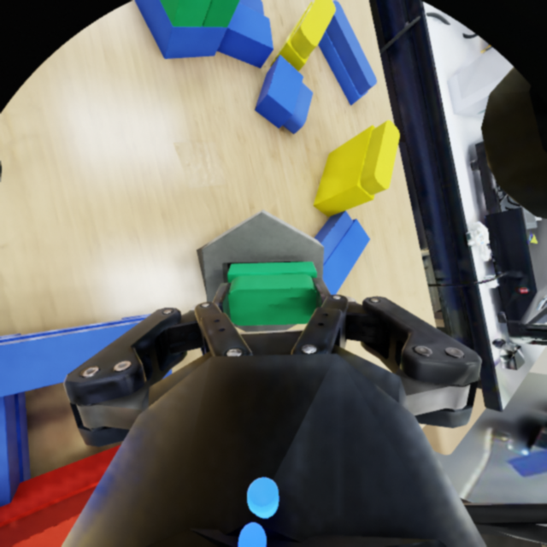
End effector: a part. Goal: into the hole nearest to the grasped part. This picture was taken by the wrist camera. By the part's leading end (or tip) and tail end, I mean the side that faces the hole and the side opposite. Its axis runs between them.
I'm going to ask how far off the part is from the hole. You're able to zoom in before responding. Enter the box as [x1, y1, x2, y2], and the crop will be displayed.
[200, 180, 370, 350]
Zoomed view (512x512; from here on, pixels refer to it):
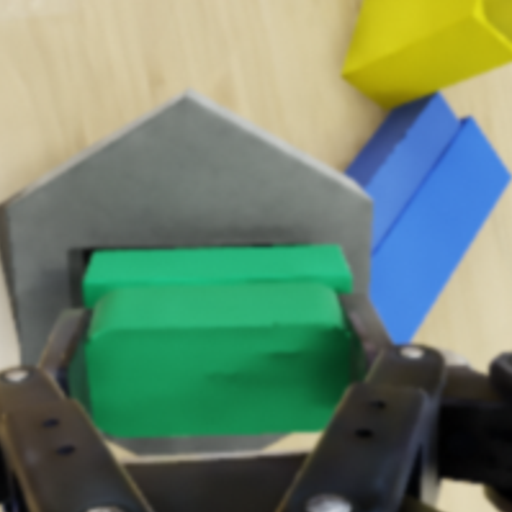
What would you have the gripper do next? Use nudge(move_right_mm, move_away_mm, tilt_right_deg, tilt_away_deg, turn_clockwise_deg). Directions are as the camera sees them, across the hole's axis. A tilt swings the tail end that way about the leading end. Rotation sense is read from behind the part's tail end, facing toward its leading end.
nudge(-6.7, 3.3, -1, -7, 0)
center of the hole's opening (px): (192, 305)
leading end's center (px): (217, 303)
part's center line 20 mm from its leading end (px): (218, 339)
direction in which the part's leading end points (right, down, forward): [-0.02, -0.41, 0.91]
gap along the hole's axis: 6.7 mm
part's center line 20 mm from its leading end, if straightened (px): (218, 330)
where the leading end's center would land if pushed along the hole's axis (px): (217, 295)
